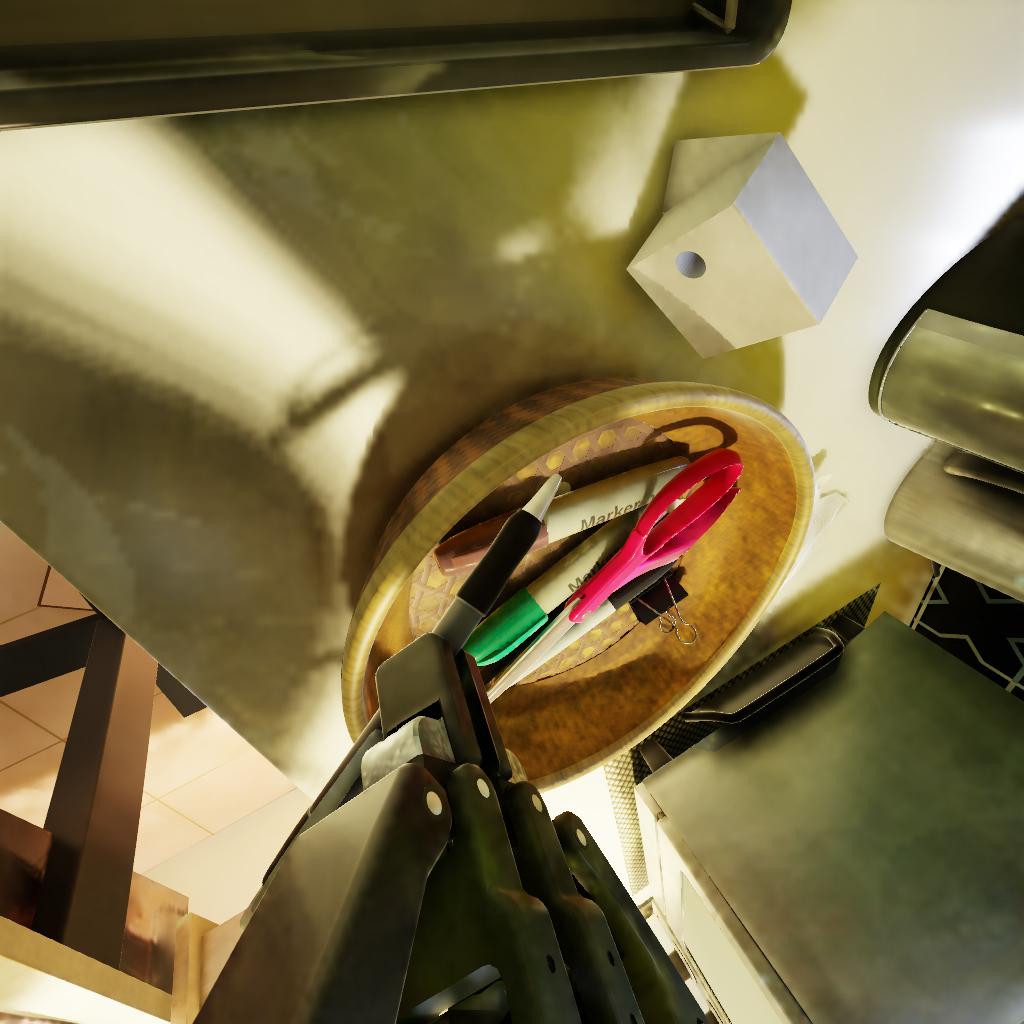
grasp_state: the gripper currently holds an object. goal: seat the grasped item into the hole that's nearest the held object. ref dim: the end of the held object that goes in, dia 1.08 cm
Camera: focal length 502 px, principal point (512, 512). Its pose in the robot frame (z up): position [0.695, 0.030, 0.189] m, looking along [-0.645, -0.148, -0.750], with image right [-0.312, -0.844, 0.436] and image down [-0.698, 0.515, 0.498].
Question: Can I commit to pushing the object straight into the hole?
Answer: Not yet. Move the object 2.0 mm left and 2.4 mm away from the camera. Then guide it straight in.

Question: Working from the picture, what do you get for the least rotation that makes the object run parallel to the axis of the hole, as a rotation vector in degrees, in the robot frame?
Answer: [0, 0, 1]

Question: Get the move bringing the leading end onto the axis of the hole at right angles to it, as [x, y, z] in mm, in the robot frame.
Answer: [-0.5, 0.9, -2.9]
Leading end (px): (558, 475)
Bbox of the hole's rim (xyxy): [675, 251, 705, 278]
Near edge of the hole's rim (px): (697, 254)
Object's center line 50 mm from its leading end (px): (466, 610)
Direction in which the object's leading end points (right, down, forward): [0.56, -0.80, 0.21]
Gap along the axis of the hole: 92.8 mm
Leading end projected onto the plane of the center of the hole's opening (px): (698, 263)
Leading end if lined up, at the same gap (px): (552, 474)
